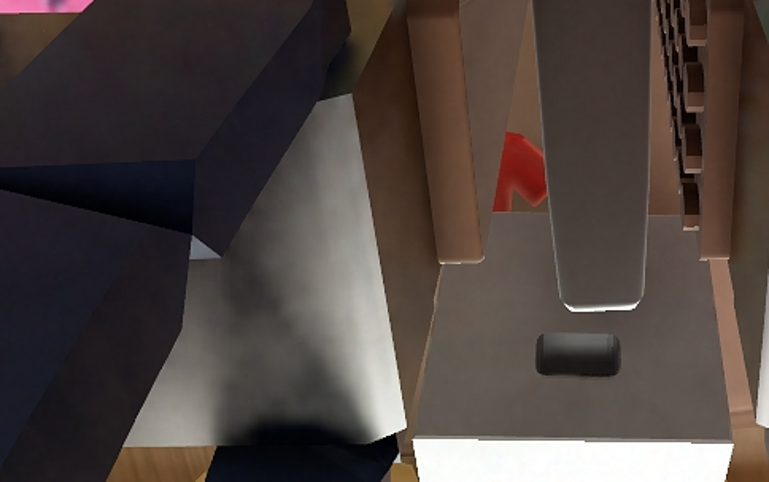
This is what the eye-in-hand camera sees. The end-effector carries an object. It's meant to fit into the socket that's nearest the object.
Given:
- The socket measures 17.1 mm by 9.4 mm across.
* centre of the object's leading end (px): (601, 295)
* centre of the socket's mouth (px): (578, 354)
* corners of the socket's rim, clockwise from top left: (536, 332), (620, 334), (621, 376), (534, 375)
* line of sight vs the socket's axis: 32°
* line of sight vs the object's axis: 30°
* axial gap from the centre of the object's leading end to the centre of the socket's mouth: 25 mm
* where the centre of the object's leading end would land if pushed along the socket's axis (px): (596, 372)
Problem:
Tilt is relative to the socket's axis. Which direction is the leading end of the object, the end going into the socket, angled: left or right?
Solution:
right
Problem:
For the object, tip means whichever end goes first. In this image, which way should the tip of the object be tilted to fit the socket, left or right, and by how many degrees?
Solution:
Left, 3 degrees
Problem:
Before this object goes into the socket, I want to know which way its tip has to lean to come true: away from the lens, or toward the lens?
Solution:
Toward the lens
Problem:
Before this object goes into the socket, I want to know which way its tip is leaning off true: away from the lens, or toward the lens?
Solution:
Away from the lens
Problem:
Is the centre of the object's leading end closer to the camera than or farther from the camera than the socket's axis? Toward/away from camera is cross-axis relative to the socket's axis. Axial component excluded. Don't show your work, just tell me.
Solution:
closer
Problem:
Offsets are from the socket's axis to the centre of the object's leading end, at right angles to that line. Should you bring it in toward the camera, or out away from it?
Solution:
Out away from it
